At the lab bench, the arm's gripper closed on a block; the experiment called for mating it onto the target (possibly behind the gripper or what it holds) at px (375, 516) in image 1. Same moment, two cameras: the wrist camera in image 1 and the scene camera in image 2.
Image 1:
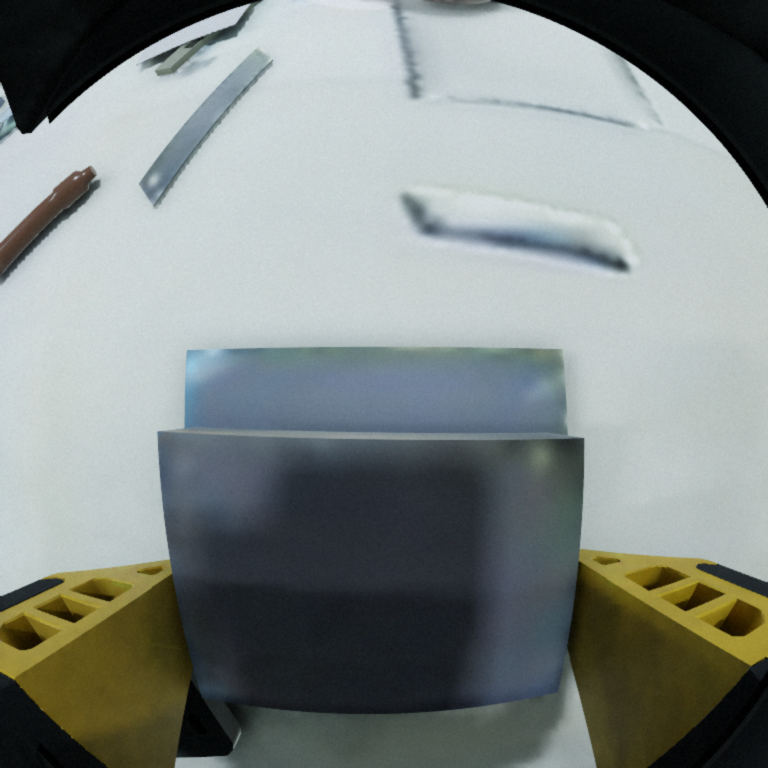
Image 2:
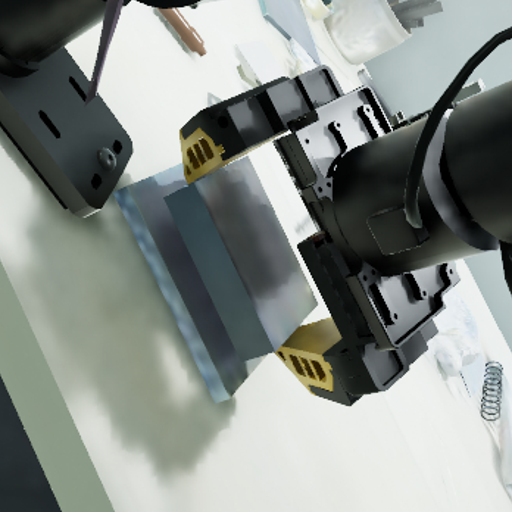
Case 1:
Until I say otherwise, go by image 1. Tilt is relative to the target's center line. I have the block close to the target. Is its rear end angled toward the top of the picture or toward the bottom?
Bottom

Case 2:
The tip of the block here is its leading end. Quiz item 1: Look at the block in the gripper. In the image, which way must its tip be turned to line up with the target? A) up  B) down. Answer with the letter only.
B

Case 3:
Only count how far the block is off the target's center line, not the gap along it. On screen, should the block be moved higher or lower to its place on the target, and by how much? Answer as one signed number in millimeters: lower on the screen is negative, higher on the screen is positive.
+9 mm

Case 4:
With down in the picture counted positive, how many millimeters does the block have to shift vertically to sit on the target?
-9 mm
